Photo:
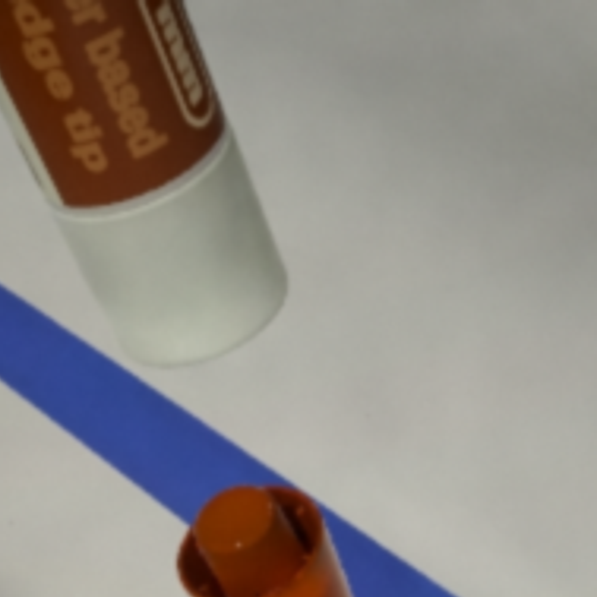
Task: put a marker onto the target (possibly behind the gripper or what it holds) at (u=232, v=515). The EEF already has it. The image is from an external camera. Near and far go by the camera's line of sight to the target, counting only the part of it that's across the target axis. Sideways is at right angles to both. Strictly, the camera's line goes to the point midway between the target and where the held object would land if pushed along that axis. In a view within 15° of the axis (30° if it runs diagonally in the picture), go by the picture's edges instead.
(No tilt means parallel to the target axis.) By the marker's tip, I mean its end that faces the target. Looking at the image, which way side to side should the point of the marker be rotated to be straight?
Right
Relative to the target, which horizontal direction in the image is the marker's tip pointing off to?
Left
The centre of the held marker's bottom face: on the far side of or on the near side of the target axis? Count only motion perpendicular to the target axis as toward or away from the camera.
Near side
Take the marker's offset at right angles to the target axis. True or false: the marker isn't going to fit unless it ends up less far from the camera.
False
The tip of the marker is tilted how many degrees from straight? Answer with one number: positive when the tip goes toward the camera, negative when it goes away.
+4.0°
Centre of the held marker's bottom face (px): (202, 309)
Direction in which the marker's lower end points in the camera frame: [0.28, 0.65, 0.71]
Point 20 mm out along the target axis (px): (163, 391)
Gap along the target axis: 30 mm
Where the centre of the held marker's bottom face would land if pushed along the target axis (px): (300, 506)
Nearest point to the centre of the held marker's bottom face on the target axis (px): (125, 322)
